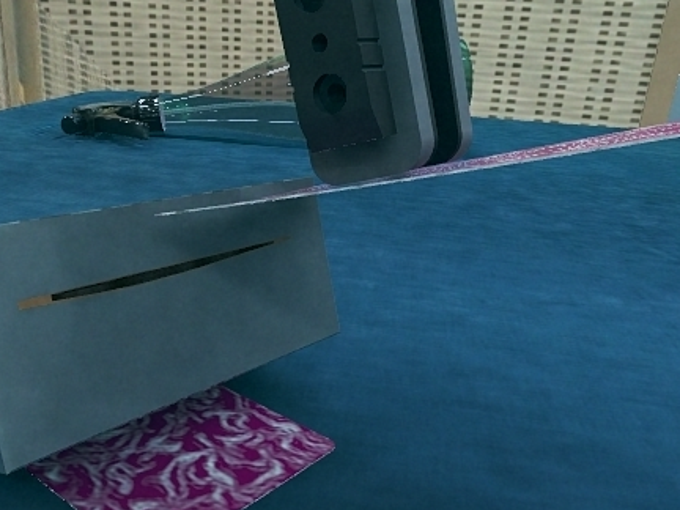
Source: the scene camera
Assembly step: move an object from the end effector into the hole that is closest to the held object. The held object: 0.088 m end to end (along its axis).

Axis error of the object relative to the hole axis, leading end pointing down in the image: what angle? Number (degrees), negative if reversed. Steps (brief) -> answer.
Leading end at (245, 200)
50 mm back along its center line: (465, 163)
If it were straight, that would be at (454, 159)
The difference has a component of 5.4 px down in the image
At about 5.97 px/mm, that's 5.4 / 5.97 = 0.9 mm
Its back end leans asin(0.9 / 50) = 1° that way, so its leading end points up in the image
Final answer: -1
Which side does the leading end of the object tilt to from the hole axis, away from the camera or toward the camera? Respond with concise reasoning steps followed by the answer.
If it were straight, the object would be seen about 45° from end-on
It's seen about 50° from end-on
Its back end leans 50 - 45 = 5° away from the camera, so its leading end points toward the camera
Final answer: Toward
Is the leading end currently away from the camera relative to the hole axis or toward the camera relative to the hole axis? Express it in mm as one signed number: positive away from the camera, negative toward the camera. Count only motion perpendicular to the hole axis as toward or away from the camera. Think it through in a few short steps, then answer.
Leading end at (245, 200), hole at (179, 268)
Gap along the axis ≈ 3.5 mm
Pushed straight in, it lands at (234, 202)
Its miss has a component of 65.2 px away from the camera
Scale that way ≈ 3.56 px/mm
Offset = 65.2 / 3.56 = 18.3 mm
Final answer: 18.3
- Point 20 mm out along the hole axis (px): (248, 260)
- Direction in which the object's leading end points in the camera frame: [-0.78, 0.04, 0.62]
